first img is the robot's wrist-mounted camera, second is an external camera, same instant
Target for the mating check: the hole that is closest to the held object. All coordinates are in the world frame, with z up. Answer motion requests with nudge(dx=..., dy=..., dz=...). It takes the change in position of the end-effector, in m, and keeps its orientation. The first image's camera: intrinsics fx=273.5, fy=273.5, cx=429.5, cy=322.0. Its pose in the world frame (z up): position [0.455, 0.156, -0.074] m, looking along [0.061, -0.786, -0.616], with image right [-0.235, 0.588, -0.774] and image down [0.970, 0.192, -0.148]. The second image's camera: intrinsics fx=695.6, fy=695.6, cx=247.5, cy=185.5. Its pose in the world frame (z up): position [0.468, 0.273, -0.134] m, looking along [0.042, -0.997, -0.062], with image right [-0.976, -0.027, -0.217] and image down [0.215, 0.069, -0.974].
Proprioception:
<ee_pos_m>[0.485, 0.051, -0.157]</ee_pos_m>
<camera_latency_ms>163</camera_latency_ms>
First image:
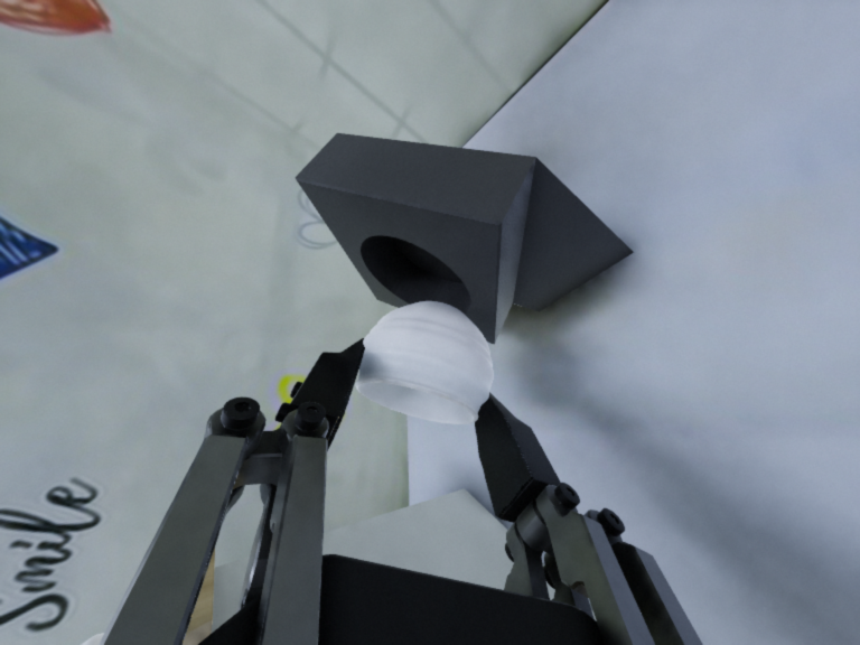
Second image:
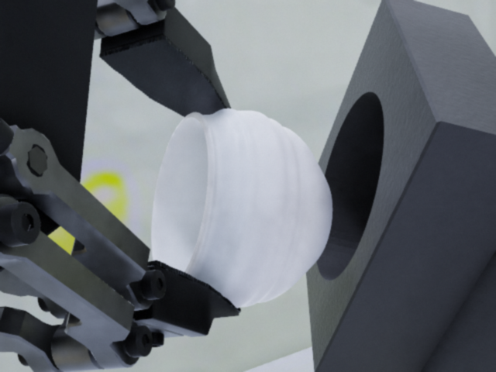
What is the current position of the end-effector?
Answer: [0.485, 0.051, -0.157]

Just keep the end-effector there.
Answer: nudge(dx=0.000, dy=0.000, dz=0.000)
